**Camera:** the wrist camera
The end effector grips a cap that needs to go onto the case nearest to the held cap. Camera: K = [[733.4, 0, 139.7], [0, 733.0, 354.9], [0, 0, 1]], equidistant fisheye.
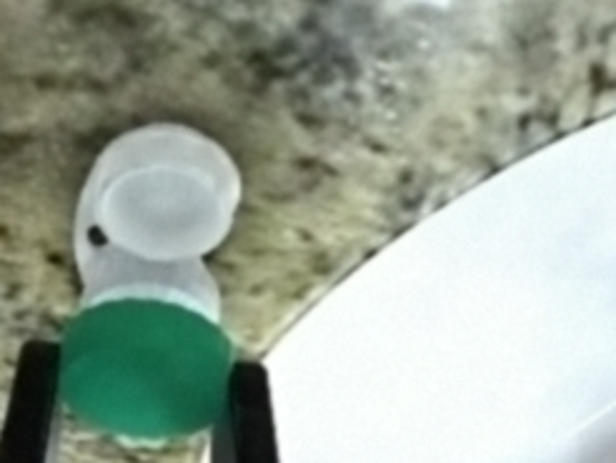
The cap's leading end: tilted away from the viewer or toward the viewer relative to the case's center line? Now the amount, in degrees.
0°

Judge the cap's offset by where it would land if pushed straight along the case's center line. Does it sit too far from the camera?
Yes.

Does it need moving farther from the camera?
No.

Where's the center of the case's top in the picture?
(162, 214)

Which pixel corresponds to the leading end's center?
(147, 356)

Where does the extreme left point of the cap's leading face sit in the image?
(58, 344)

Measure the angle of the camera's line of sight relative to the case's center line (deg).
43°

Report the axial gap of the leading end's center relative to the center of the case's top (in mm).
28 mm

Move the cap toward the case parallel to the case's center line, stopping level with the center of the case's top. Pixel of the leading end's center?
(159, 244)

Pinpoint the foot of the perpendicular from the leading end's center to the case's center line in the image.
(150, 327)
